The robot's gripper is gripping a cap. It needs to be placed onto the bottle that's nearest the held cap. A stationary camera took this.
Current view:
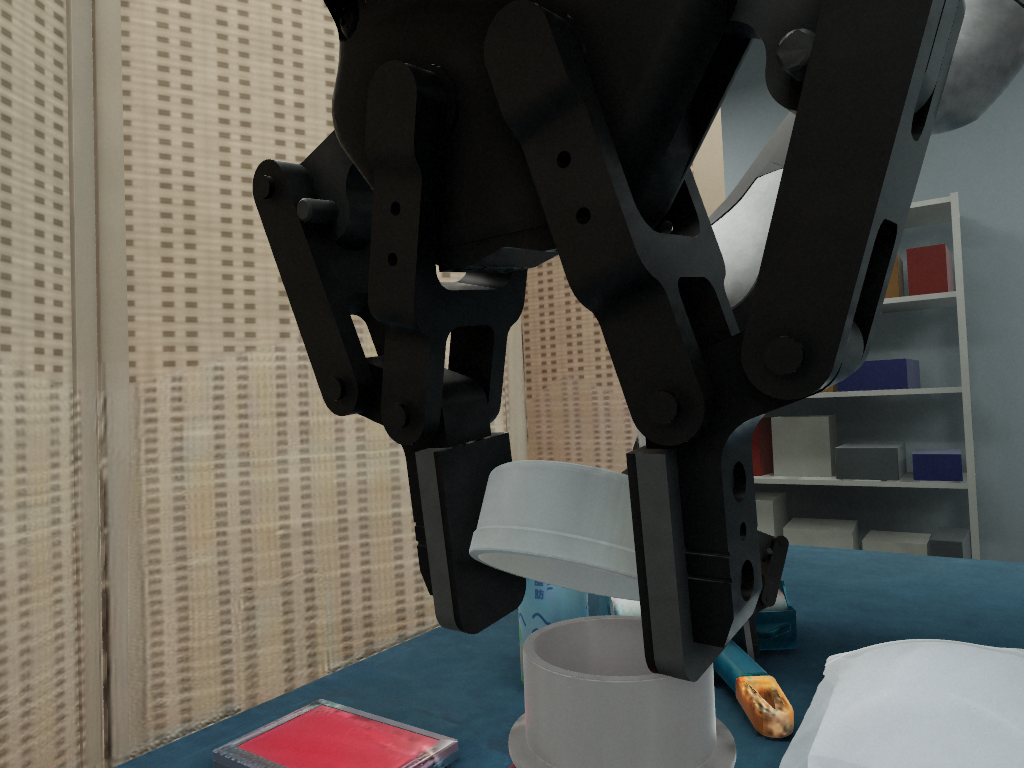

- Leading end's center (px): (572, 578)
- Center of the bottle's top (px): (615, 643)
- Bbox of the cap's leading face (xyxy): [468, 550, 680, 603]
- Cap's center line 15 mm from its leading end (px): (586, 501)
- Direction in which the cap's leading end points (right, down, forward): [-0.21, 0.91, -0.36]
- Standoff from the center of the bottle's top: 10.9 mm
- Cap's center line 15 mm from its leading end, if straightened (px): (568, 498)
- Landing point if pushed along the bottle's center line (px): (574, 636)
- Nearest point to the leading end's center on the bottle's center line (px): (613, 582)

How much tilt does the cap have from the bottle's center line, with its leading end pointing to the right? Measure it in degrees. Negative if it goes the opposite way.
-12.5

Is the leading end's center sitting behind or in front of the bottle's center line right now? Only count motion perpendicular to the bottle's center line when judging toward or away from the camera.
Behind

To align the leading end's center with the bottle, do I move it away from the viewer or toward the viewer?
Toward

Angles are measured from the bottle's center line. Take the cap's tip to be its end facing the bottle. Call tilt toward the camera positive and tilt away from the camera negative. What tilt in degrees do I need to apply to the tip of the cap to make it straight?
-21.4°

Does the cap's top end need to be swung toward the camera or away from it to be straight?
The top end needs to be swung toward the camera.
